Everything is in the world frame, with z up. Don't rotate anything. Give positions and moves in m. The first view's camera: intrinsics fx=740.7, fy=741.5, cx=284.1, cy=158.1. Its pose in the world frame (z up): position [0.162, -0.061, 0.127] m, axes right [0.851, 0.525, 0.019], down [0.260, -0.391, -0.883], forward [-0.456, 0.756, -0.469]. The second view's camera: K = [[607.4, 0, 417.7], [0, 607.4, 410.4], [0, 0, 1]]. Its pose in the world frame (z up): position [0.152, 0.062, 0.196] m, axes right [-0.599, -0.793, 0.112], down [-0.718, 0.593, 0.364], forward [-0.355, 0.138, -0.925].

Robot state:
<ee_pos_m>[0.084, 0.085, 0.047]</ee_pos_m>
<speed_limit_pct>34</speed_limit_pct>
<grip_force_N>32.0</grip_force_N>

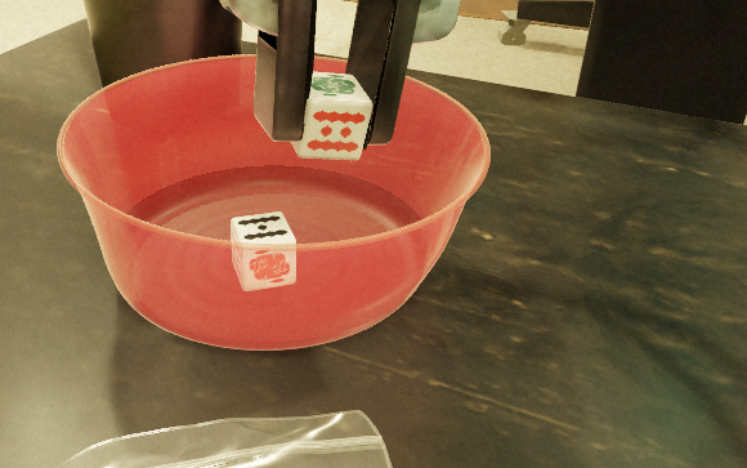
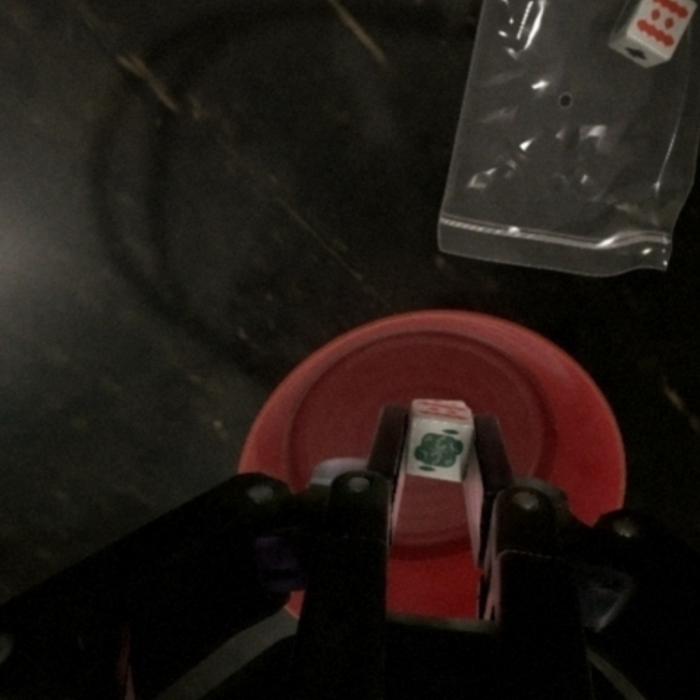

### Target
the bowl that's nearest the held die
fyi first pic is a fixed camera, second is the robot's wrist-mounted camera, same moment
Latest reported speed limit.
34%

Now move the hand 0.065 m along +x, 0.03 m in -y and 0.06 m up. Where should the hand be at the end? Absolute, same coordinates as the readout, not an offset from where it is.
[0.149, 0.055, 0.107]

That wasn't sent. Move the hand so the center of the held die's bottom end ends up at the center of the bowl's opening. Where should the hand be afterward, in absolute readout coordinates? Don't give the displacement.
[0.061, 0.101, 0.039]
